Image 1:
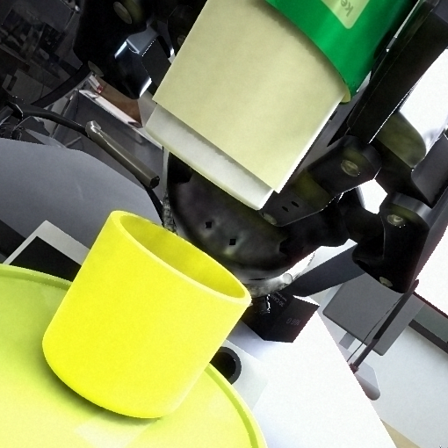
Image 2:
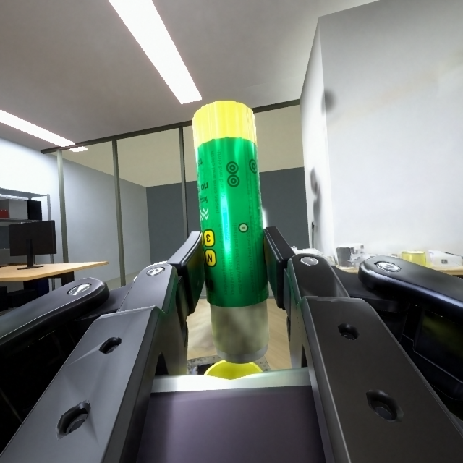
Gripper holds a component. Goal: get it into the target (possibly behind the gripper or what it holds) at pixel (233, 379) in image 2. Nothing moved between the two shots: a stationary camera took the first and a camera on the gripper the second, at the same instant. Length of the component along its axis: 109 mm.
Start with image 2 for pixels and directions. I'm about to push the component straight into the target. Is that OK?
No. Shift the component 5.3 mm to the left. Then guide it straight in.
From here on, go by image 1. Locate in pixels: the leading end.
(203, 172)
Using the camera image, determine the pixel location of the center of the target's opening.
(185, 256)
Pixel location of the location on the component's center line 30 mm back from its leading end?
(298, 18)
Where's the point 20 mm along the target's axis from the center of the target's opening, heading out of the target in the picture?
(242, 166)
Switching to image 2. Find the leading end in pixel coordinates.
(241, 347)
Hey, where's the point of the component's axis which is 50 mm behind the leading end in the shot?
(233, 243)
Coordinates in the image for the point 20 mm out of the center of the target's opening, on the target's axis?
(230, 337)
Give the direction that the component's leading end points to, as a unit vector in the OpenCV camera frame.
[0.08, 1.00, -0.02]
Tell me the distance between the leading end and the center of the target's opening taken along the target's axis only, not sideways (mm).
15.1 mm
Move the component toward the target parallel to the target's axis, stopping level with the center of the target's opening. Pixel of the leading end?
(244, 378)
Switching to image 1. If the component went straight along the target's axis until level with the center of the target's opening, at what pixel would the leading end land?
(162, 240)
